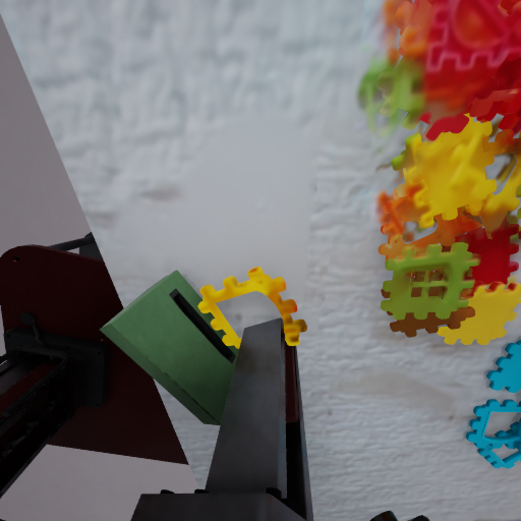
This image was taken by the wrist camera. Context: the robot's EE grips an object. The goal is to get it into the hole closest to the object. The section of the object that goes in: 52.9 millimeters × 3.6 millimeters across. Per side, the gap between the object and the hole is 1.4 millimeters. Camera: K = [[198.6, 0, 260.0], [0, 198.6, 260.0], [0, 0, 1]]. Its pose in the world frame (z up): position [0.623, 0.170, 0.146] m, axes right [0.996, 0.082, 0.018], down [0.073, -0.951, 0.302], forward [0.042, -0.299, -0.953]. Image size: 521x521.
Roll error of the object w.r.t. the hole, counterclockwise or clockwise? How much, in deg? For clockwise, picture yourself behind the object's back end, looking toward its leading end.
0.9 degrees counterclockwise
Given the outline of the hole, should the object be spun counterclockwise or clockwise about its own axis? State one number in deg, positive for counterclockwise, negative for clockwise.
-0.9
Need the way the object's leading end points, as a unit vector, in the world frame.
[-0.83, -0.48, -0.26]
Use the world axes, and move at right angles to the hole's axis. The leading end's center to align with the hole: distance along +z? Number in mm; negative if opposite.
-0.1
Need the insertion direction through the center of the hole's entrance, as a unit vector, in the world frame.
[-0.72, -0.57, -0.41]
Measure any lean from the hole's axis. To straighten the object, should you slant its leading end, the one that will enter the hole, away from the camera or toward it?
away
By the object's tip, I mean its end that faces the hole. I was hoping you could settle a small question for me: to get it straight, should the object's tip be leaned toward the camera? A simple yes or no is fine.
No
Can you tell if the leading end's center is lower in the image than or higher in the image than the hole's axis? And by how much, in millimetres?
0.3 mm higher
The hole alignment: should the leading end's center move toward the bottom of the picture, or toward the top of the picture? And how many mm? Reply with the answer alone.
0.3 mm down
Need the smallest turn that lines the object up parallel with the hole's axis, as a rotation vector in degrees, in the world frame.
[3, -9, 7]
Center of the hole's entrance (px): (204, 328)
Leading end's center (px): (212, 325)
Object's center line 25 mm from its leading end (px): (247, 316)
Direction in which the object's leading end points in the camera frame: [-0.88, 0.32, 0.36]
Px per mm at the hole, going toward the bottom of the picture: 1.6
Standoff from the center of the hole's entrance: 8.5 mm
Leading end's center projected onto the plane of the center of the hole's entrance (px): (204, 328)
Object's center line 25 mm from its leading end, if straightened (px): (242, 316)
